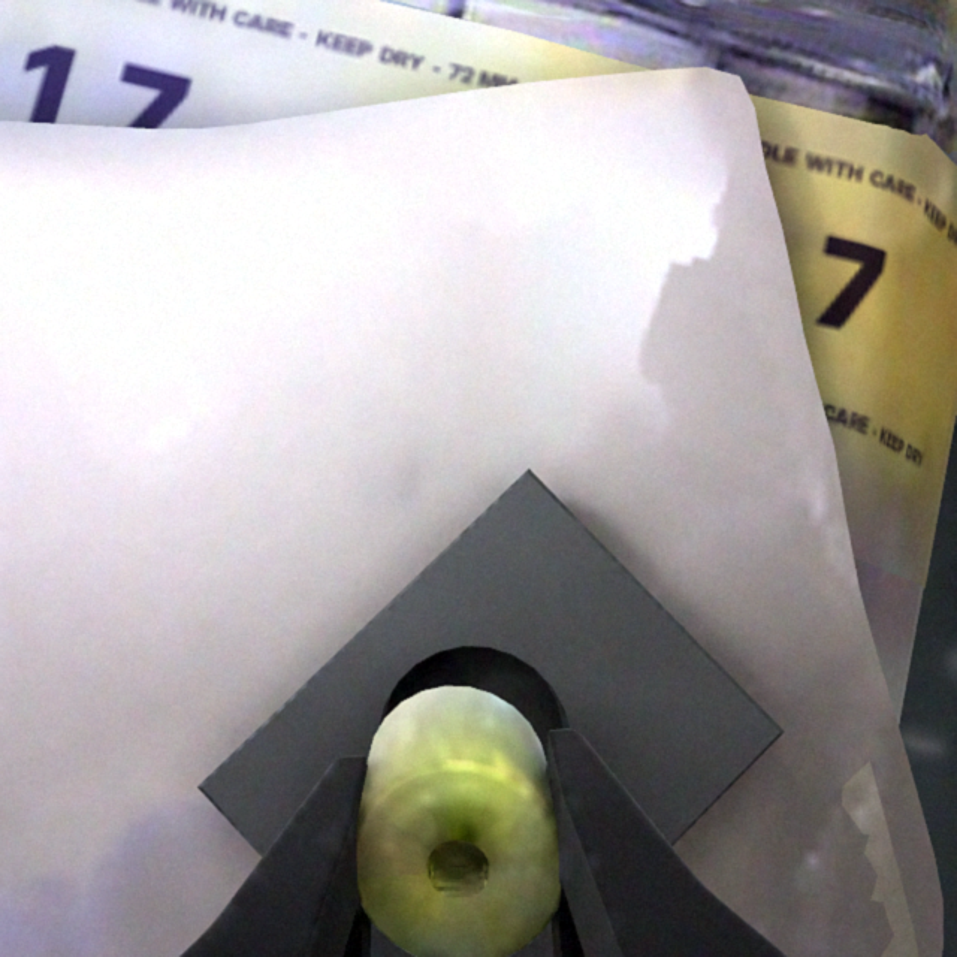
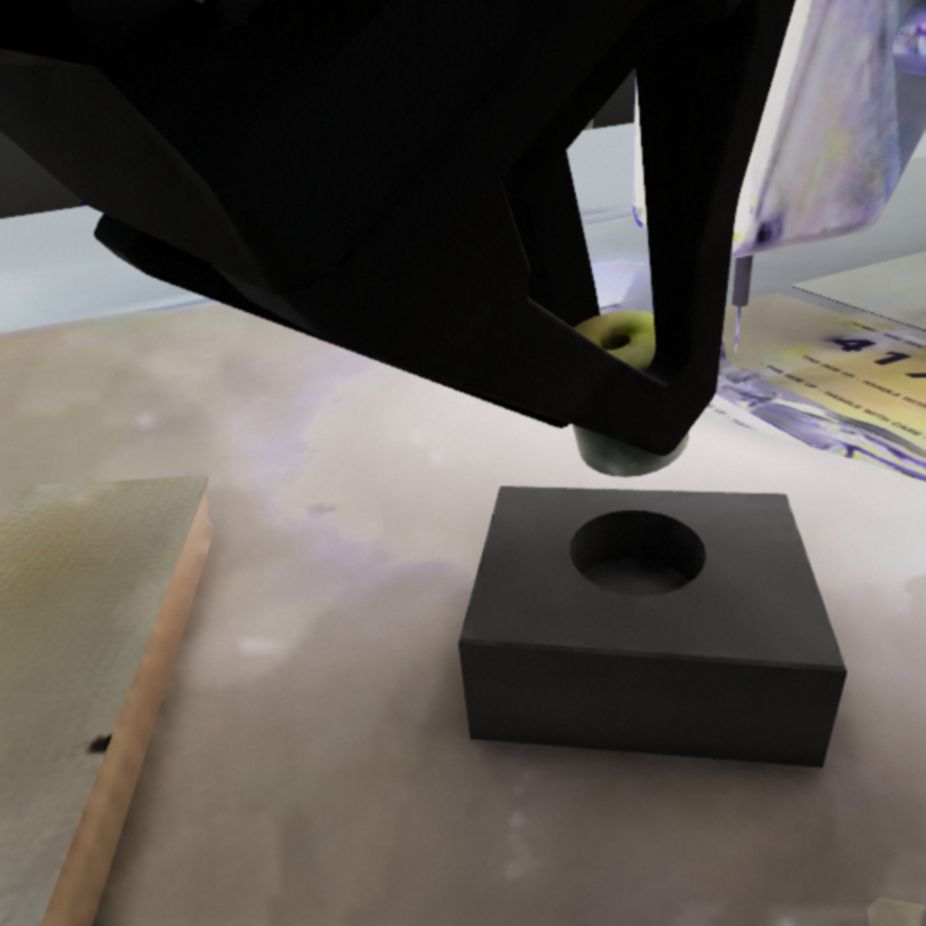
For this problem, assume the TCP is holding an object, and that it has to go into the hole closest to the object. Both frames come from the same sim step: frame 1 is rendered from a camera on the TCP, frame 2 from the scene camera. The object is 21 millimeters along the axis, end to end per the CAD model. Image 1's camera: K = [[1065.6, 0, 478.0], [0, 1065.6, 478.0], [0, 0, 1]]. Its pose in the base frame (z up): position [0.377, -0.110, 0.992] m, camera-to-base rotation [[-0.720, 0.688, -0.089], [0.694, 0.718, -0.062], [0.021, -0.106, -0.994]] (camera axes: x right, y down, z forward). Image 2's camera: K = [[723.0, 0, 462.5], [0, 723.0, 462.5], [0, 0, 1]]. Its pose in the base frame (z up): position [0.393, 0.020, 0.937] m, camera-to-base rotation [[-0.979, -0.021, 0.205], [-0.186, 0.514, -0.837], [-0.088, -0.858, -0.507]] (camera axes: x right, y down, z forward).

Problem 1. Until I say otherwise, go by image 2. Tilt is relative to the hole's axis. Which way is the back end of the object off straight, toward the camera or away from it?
Toward the camera, by 9.5°.

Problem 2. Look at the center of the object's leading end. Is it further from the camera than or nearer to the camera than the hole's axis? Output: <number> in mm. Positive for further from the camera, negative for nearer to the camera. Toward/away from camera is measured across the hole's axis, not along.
2

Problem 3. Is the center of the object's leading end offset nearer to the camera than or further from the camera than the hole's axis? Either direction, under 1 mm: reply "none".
Further

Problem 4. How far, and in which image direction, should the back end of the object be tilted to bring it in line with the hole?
8.6° to the right
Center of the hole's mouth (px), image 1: (475, 746)
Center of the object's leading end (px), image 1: (457, 773)
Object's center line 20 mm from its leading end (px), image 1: (457, 859)
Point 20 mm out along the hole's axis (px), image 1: (478, 772)
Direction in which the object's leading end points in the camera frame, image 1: [-0.02, -0.12, 0.99]
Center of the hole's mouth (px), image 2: (636, 549)
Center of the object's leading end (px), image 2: (632, 439)
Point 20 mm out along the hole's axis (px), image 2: (640, 459)
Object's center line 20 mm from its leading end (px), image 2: (616, 343)
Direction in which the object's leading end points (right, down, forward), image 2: [0.27, 0.76, 0.59]
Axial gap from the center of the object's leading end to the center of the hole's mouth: 23 mm
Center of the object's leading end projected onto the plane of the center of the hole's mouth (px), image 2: (628, 543)
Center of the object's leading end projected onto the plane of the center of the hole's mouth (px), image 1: (457, 743)
